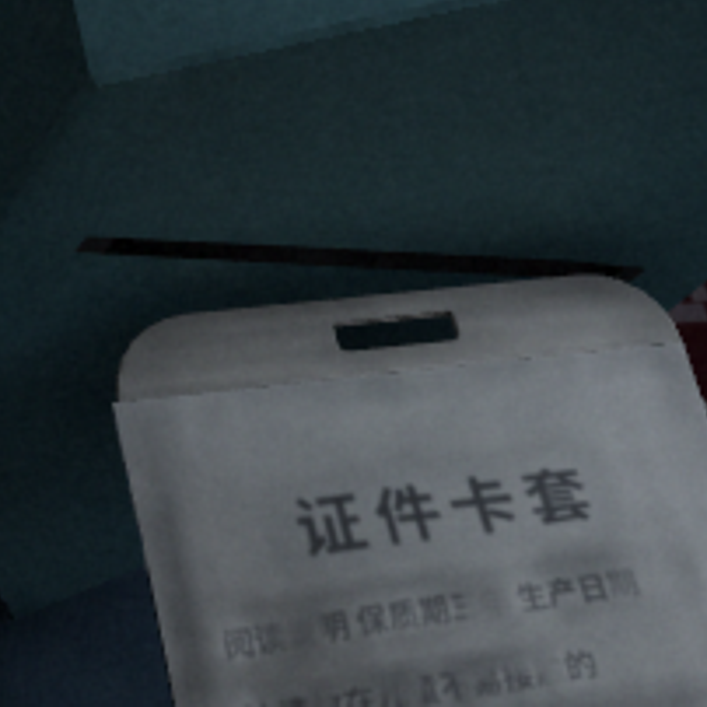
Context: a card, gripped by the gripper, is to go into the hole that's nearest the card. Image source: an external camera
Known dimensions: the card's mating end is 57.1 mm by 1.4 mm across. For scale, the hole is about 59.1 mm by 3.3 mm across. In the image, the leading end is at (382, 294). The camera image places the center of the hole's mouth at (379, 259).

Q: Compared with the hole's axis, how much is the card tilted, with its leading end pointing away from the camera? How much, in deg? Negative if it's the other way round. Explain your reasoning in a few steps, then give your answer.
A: Leading end at (382, 294)
30 mm back along its center line: (463, 580)
If it were straight, that would be at (464, 582)
The difference has a component of 1.8 px nearer to the camera
At about 3.4 px/mm, that's 1.8 / 3.4 = 0.5 mm
Its back end leans asin(0.5 / 30) = 1° that way, so its leading end points further from the camera
So: 1
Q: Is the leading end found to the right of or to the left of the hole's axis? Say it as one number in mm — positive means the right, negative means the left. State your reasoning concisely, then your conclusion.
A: Leading end at (382, 294), hole at (379, 259)
Gap along the axis ≈ 2.9 mm
Pushed straight in, it lands at (374, 268)
Its miss has a component of 7.0 px to the left
Scale that way ≈ 10.3 px/mm
Offset = 7.0 / 10.3 = 0.7 mm
So: -0.7
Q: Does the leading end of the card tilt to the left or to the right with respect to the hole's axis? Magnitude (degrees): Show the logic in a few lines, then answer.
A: Leading end at (382, 294)
30 mm back along its center line: (463, 580)
If it were straight, that would be at (464, 582)
The difference has a component of 1.1 px to the left
At about 11.08 px/mm, that's 1.1 / 11.08 = 0.1 mm
Its back end leans asin(0.1 / 30) = 0° that way
So: 0 deg
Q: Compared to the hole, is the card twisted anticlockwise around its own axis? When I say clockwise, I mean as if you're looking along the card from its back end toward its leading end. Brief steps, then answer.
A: Across its leading end, its midline runs from (144, 319) to (610, 269)
Matched to the hole, that would run from (166, 280) to (578, 306)
So it's rolled about 18° anticlockwise
So: yes
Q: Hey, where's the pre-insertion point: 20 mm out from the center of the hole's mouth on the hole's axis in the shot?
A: (433, 445)
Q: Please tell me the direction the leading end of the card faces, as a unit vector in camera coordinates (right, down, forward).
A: [-0.18, -0.85, 0.50]
